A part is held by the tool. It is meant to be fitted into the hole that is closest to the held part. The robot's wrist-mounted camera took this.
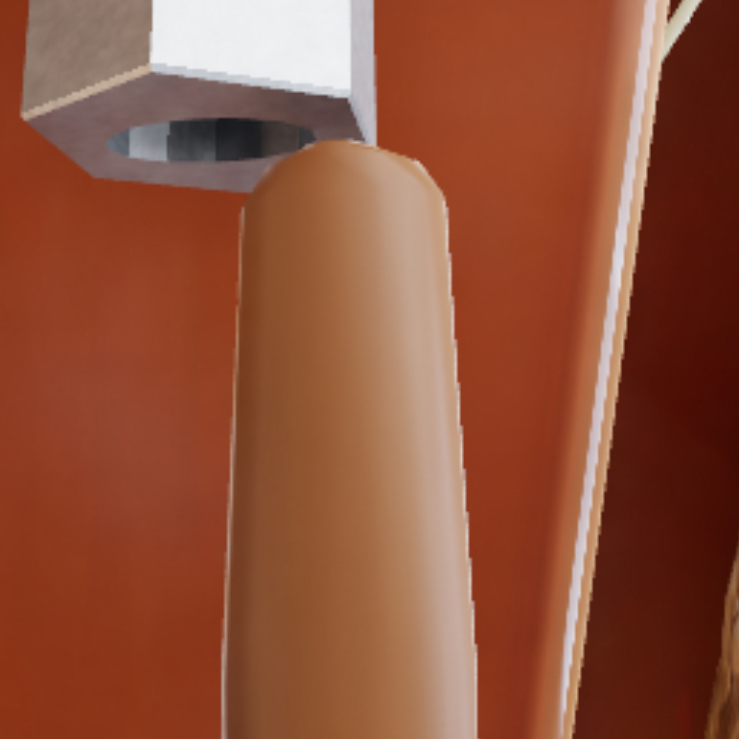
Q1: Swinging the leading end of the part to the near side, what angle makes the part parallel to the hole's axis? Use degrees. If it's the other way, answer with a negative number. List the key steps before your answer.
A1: If it were straight, the part would be seen about 71° from end-on
It's seen about 71° from end-on
Its back end leans 71 - 71 = 0°
=> 0
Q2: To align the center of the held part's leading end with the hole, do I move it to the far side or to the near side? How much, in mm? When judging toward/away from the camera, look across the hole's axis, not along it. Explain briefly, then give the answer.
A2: Leading end at (341, 160), hole at (208, 141)
Gap along the axis ≈ 4.3 mm
Pushed straight in, it lands at (340, 111)
Its miss has a component of 31.7 px to the near side
Scale that way ≈ 4.09 px/mm
Offset = 31.7 / 4.09 = 7.8 mm
=> far side, 7.8 mm
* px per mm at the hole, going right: 11.3
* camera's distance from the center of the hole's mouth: 9.9 cm
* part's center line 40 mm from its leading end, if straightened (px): (348, 690)
